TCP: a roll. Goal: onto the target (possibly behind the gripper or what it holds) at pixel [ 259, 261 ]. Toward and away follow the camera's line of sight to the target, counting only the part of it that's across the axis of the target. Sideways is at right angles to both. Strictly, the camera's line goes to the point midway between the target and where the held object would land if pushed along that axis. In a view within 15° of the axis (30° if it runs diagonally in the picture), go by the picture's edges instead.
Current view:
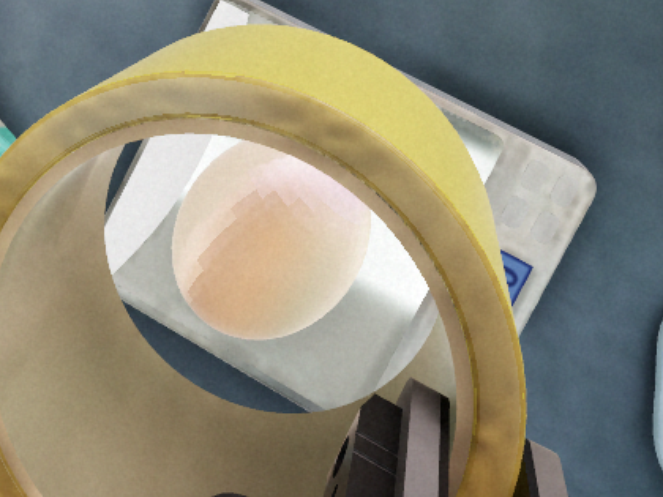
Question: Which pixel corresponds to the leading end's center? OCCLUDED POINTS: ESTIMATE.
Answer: (267, 242)
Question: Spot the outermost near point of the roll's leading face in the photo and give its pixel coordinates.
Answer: (355, 44)
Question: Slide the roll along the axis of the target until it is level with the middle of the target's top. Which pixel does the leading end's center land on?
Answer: (274, 227)
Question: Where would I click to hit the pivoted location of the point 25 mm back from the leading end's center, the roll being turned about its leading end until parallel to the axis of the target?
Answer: (249, 284)
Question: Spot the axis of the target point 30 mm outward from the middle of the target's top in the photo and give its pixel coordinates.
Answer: (236, 314)
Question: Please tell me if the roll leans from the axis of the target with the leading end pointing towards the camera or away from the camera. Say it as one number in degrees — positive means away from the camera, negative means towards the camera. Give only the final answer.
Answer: -6
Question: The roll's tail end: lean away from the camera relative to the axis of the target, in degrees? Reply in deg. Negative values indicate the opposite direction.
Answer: 6
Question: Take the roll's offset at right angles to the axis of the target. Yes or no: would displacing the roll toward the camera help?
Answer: No
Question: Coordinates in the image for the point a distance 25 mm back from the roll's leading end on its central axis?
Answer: (243, 294)
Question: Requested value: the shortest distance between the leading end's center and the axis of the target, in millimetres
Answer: 9.3
